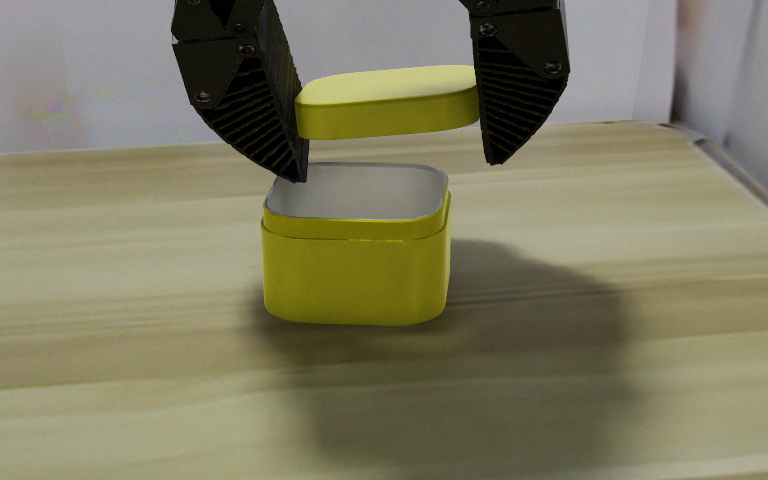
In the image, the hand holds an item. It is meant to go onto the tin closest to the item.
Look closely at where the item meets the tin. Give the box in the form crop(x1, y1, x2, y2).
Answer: crop(180, 0, 560, 380)
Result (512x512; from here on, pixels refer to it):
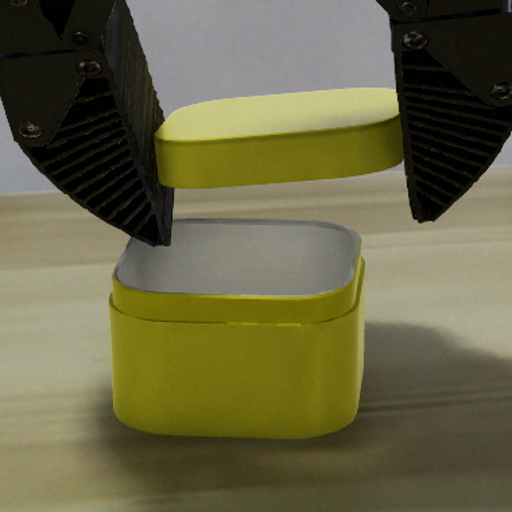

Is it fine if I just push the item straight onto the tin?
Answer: Not yet. Tilt the item's upper end 5 deg right and 6 deg towards the camera, pivoting on its leading end. Move the item 0.011 m left and 0.021 m towards the camera. Then guide it straight on.

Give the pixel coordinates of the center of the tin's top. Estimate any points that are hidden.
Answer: (239, 254)

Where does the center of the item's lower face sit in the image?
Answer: (285, 159)

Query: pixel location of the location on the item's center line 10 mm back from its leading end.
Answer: (281, 116)

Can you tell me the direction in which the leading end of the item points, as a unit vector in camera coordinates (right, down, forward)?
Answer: [0.10, 0.96, 0.26]

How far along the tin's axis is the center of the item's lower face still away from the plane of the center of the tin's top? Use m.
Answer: 0.016 m

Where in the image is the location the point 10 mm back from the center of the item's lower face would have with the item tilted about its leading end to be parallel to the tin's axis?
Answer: (285, 117)

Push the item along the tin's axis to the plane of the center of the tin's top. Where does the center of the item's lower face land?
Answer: (286, 224)
